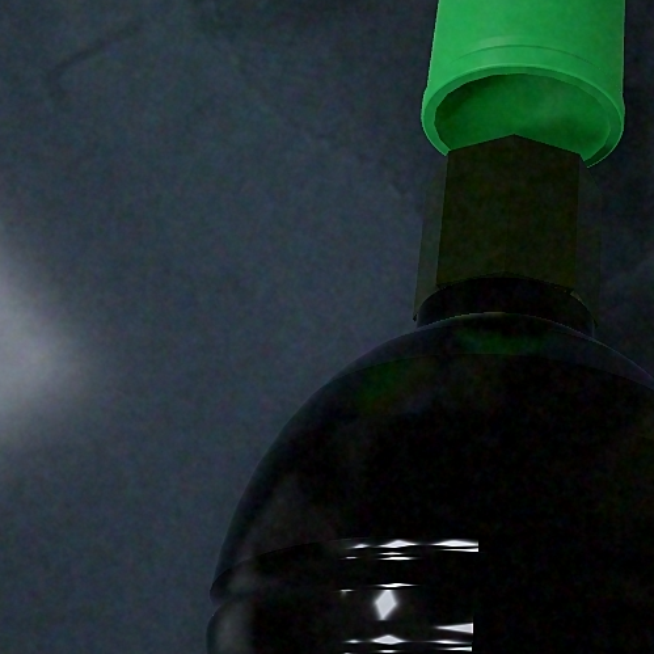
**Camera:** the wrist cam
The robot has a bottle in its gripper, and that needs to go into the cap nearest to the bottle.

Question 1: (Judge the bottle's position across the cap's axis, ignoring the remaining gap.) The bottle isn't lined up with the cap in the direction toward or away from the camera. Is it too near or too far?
Too near
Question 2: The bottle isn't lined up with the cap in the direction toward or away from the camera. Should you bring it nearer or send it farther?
Farther
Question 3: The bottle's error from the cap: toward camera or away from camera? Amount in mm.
Toward camera, 4.7 mm.
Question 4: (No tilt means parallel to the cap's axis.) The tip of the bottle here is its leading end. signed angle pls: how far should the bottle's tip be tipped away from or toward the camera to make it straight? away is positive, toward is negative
-7.4°
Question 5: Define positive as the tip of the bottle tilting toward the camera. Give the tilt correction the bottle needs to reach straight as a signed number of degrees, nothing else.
7.4
